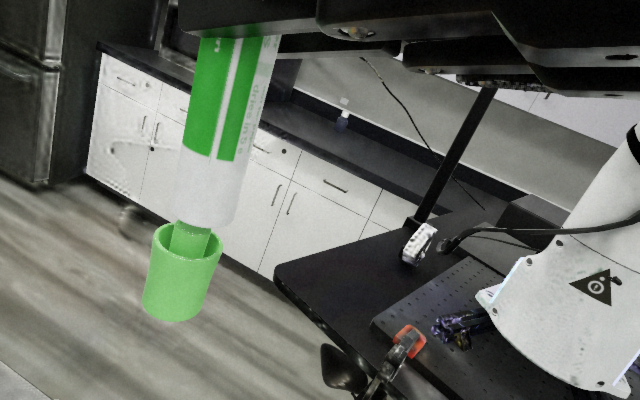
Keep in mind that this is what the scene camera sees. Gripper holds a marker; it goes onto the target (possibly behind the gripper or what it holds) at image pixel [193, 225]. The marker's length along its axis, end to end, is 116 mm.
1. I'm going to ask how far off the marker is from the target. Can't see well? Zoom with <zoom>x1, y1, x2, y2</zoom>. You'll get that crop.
<zoom>90, 100, 250, 260</zoom>
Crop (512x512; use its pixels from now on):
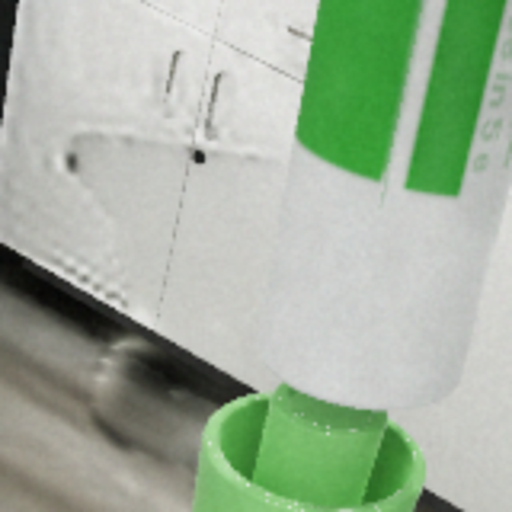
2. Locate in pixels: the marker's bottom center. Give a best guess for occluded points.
(360,364)
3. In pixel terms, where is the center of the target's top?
(332,401)
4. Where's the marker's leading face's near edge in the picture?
(347,411)
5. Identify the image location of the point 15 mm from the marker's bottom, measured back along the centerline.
(396,202)
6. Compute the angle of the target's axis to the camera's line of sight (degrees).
59
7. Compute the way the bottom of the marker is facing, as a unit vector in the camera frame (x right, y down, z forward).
[-0.30, 0.89, 0.34]
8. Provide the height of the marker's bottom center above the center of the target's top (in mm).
3.3
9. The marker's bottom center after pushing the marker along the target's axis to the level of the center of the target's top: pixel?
(351,396)
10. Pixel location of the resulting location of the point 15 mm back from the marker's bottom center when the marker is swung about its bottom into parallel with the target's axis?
(405,207)
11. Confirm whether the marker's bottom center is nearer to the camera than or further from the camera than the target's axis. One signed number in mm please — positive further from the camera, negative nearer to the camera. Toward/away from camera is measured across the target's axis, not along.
1.5
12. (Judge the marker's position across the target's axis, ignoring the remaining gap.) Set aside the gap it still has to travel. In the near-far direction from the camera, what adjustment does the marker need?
Move it nearer the camera.
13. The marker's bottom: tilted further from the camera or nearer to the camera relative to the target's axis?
Nearer
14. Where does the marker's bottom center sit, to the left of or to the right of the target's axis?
Right
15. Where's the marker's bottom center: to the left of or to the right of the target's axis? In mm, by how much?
1.4 mm right
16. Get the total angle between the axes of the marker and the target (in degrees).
4
